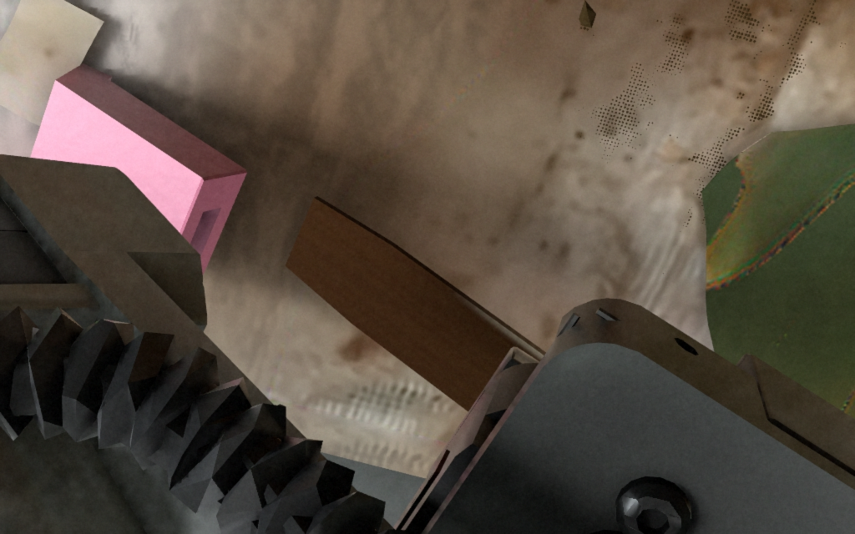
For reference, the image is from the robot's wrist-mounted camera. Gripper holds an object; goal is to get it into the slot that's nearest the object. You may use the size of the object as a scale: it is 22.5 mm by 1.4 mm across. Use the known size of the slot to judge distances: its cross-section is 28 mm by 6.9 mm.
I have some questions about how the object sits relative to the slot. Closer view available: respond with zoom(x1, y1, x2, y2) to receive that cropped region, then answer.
zoom(100, 0, 620, 520)
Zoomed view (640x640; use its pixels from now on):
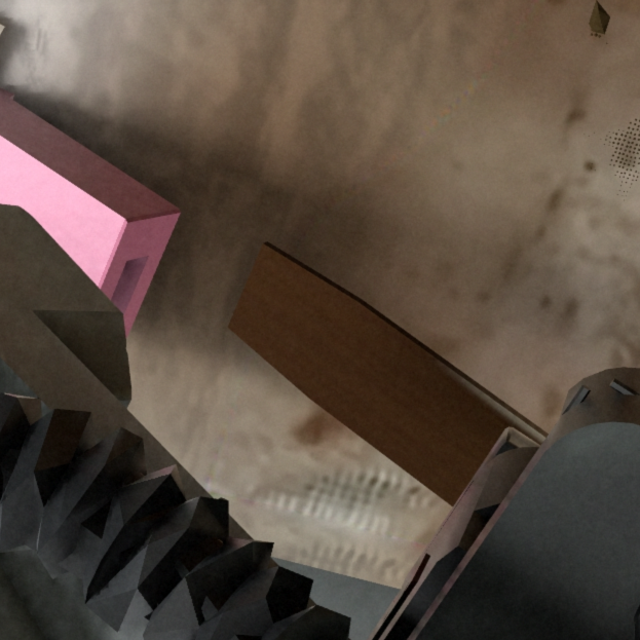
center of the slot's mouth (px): (111, 322)
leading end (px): (246, 285)
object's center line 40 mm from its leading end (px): (426, 418)
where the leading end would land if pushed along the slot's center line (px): (161, 228)
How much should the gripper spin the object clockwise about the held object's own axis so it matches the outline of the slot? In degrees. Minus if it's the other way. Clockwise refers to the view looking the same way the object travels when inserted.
9.8
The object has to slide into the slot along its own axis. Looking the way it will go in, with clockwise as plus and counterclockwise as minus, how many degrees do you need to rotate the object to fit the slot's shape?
+9.8°
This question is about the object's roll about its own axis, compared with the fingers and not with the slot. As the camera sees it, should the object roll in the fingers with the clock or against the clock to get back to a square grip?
with the clock
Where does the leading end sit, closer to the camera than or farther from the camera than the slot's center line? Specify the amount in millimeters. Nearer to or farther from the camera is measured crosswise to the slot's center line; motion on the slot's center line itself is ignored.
closer, 5.7 mm
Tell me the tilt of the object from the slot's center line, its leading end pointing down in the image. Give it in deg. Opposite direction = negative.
-2.8
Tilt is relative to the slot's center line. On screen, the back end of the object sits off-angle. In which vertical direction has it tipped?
Down
